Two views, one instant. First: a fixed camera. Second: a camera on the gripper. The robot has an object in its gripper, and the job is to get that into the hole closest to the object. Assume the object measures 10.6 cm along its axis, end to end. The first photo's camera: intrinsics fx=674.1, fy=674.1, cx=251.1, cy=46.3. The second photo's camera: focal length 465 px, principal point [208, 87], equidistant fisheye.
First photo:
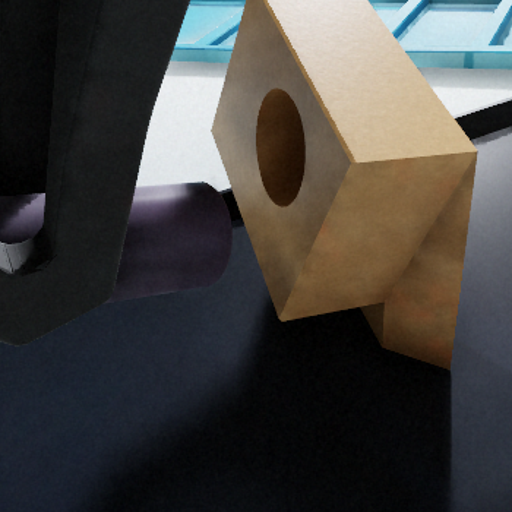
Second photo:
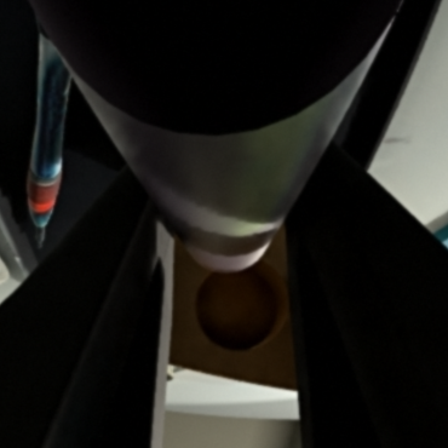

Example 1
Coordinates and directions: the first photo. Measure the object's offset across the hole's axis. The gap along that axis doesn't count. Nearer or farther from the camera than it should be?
farther
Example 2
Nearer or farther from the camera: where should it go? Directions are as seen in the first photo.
nearer
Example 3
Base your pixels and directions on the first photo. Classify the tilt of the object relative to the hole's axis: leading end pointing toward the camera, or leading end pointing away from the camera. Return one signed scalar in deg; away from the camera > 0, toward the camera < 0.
10
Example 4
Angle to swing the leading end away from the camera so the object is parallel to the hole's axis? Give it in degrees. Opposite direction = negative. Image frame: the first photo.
-10
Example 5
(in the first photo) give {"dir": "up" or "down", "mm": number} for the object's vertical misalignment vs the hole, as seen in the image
{"dir": "down", "mm": 13.0}
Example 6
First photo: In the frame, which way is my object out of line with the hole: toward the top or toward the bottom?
bottom
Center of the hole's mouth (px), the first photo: [279, 148]
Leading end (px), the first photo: [209, 234]
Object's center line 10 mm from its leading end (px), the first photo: [154, 241]
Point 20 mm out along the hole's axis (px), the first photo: [167, 158]
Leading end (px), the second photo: [226, 228]
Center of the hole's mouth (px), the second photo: [241, 302]
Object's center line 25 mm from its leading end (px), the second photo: [225, 198]
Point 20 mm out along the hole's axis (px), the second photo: [258, 286]
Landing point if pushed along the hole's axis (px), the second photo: [219, 244]
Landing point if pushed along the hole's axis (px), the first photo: [277, 225]
